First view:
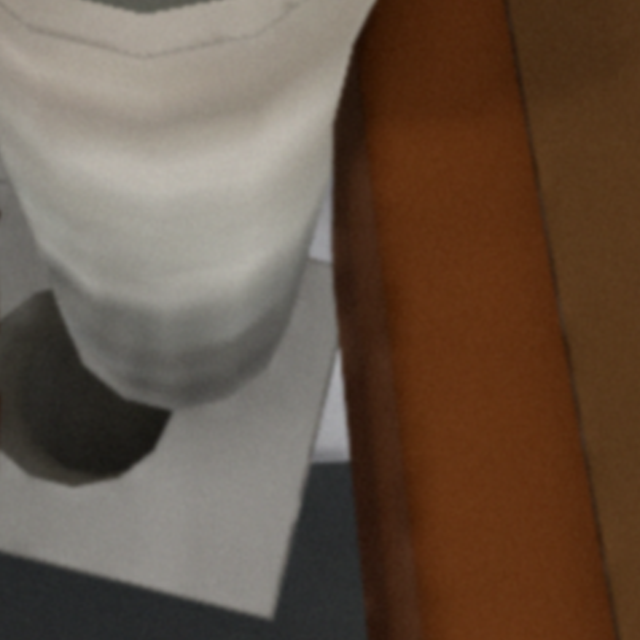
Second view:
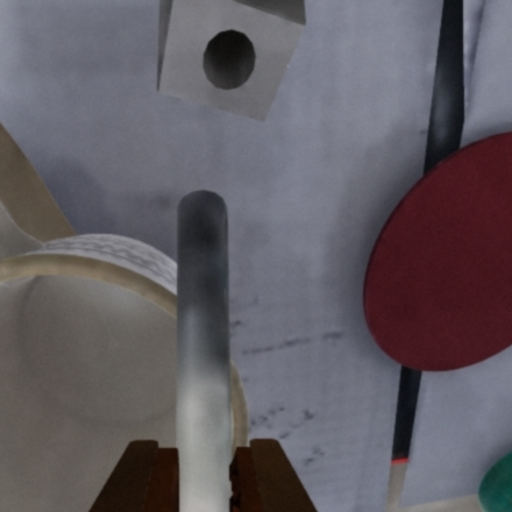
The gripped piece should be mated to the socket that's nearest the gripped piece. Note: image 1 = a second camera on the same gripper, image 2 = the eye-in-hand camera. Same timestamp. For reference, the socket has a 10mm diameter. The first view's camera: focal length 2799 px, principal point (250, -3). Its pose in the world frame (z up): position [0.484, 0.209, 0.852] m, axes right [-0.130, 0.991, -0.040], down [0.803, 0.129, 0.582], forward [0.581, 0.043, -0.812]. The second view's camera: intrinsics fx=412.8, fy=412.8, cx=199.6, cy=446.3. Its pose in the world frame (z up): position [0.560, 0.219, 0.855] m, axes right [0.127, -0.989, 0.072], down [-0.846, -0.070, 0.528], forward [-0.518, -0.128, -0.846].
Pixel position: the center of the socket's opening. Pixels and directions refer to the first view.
(76, 384)

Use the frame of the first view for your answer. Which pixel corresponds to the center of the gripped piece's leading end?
(177, 297)

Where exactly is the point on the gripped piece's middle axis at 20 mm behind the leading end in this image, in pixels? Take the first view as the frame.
(173, 218)

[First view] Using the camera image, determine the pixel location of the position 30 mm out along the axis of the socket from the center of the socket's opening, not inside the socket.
(45, 370)

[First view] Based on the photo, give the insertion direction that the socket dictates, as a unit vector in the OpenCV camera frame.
[-0.02, 0.16, 0.99]

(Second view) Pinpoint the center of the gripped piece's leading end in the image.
(202, 206)

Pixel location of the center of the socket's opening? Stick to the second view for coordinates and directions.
(229, 61)

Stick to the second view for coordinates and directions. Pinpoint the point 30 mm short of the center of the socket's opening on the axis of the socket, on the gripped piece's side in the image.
(232, 193)

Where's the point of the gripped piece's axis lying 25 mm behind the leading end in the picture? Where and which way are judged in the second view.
(203, 339)

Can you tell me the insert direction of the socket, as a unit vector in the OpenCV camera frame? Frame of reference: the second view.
[0.00, -0.97, 0.23]

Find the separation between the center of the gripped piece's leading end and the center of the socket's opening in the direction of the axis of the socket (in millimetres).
30.0

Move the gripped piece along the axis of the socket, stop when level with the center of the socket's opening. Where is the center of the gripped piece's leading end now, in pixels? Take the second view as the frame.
(201, 78)

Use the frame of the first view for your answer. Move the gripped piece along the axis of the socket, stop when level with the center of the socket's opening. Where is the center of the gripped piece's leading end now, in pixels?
(180, 326)

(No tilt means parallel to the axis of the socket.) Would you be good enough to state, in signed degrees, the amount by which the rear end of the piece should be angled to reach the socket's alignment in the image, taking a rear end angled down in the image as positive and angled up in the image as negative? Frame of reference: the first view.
+4°

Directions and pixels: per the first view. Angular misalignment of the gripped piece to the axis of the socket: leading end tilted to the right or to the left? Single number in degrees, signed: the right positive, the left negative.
0

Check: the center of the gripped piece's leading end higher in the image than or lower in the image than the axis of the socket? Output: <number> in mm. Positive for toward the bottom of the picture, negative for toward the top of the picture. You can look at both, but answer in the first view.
-2.9

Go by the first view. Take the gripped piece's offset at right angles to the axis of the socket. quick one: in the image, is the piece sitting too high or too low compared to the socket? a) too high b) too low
a
